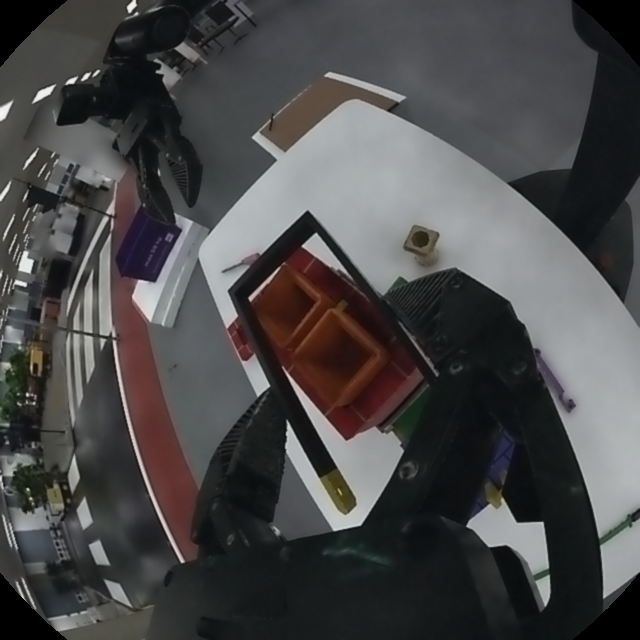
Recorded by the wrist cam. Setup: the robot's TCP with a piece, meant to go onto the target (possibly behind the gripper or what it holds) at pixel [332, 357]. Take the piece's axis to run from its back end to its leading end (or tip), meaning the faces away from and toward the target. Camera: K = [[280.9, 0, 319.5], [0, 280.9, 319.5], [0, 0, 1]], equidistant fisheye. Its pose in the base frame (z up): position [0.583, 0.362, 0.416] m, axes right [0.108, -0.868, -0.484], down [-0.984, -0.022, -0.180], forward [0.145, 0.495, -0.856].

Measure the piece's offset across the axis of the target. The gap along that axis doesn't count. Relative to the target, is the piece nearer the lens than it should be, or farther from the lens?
Nearer

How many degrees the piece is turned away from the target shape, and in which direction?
12° clockwise

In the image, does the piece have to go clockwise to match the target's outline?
No.

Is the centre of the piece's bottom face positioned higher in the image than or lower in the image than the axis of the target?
Higher

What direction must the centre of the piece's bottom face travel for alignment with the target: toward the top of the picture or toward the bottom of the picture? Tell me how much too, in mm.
2.2 mm down

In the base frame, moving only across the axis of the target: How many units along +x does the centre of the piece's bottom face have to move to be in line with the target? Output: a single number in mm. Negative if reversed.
-2.0

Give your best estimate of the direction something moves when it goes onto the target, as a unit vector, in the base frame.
[0.00, 0.00, -1.00]

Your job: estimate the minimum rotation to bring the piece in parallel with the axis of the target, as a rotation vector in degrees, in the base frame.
[0, 0, 0]
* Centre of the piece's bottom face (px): [335, 353]
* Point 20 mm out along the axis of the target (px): [313, 354]
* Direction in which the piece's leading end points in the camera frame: [0.49, 0.18, 0.86]
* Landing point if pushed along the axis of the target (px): [337, 354]
